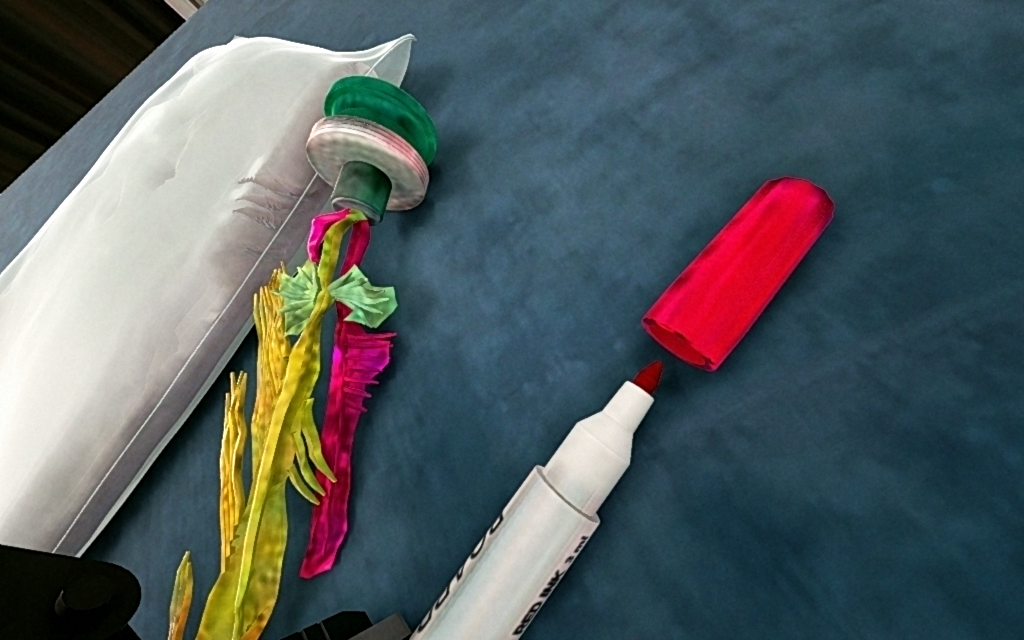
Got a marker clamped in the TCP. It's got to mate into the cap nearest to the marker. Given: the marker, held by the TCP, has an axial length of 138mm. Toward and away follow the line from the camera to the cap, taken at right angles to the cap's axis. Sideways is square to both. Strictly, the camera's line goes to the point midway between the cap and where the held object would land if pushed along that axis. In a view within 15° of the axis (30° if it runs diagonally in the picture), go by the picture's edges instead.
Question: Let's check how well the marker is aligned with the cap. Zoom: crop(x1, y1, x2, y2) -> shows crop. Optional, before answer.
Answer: crop(550, 290, 760, 500)
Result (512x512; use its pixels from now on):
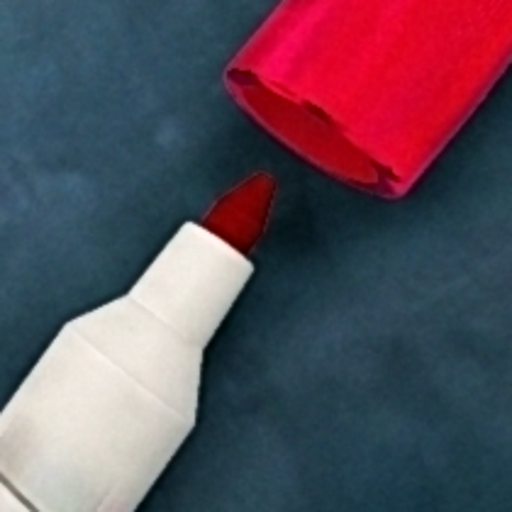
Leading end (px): (268, 177)
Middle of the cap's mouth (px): (307, 133)
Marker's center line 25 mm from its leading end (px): (92, 422)
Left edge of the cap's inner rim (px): (241, 87)
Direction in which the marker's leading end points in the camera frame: [0.61, -0.79, 0.08]
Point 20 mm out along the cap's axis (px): (155, 316)
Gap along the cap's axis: 0.0050 m
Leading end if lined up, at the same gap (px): (269, 178)
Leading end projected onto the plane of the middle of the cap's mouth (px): (305, 132)
